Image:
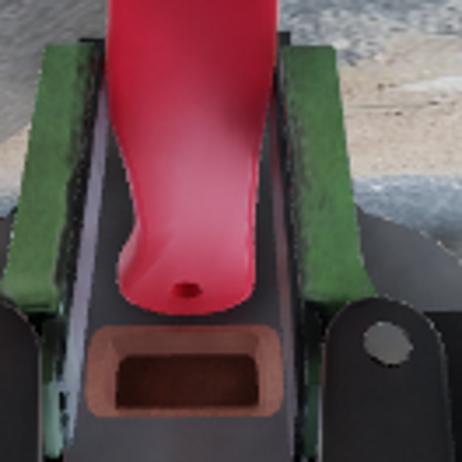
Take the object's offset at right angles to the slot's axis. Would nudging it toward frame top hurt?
Yes
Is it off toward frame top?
Yes
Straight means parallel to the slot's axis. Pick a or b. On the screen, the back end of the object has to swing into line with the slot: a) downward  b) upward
a
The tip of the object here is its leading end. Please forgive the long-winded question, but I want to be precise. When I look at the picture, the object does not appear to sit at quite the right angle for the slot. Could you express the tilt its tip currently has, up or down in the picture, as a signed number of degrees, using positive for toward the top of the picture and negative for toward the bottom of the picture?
-9°
